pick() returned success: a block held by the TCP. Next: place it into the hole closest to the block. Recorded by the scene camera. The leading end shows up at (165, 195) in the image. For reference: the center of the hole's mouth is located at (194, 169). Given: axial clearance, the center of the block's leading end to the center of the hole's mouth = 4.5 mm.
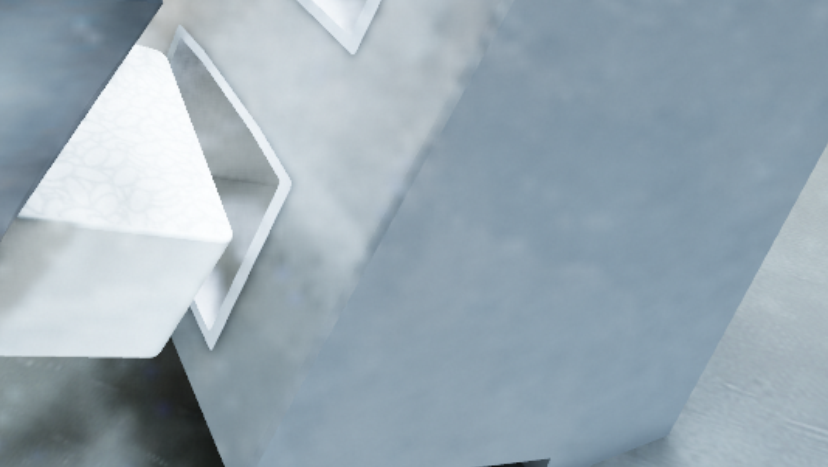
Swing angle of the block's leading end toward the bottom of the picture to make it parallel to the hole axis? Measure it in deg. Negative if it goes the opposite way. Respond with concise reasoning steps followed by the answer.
Leading end at (165, 195)
10 mm back along its center line: (90, 184)
If it were straight, that would be at (89, 185)
The difference has a component of 1.3 px toward the top of the picture
At about 8.24 px/mm, that's 1.3 / 8.24 = 0.2 mm
Its tail end leans asin(0.2 / 10) = 1° that way, so its leading end points toward the bottom of the picture
=> -1
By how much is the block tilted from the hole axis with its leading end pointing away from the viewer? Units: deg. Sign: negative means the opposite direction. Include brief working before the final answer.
Leading end at (165, 195)
10 mm back along its center line: (90, 184)
If it were straight, that would be at (89, 185)
The difference has a component of 0.3 px toward the viewer
At about 2.83 px/mm, that's 0.3 / 2.83 = 0.1 mm
Its tail end leans asin(0.1 / 10) = 1° that way, so its leading end points away from the viewer
=> +1
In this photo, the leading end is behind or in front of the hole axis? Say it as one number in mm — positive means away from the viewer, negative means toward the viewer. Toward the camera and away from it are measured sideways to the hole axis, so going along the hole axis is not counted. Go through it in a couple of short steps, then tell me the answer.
Leading end at (165, 195), hole at (194, 169)
Gap along the axis ≈ 4.5 mm
Pushed straight in, it lands at (196, 199)
Its miss has a component of 6.2 px toward the viewer
Scale that way ≈ 3.37 px/mm
Offset = 6.2 / 3.37 = 1.8 mm
=> -1.8
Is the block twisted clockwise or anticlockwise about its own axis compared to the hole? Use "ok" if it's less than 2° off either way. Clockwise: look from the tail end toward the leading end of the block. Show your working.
Across its leading end, its midline runs from (135, 250) to (198, 135)
Matched to the hole, that would run from (138, 258) to (195, 127)
So it's rolled about 9° clockwise
=> clockwise
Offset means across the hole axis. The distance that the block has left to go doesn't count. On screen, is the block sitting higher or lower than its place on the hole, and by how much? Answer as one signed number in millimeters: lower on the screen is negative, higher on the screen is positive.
-3.9 mm
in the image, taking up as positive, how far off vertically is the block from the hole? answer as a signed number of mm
-3.9 mm
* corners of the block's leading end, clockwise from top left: (166, 51), (240, 240), (164, 358), (111, 162)
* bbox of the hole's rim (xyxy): [131, 32, 283, 331]
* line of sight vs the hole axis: 64°
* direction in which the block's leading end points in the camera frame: [0.79, 0.15, 0.60]
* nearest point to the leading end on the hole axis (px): (163, 165)
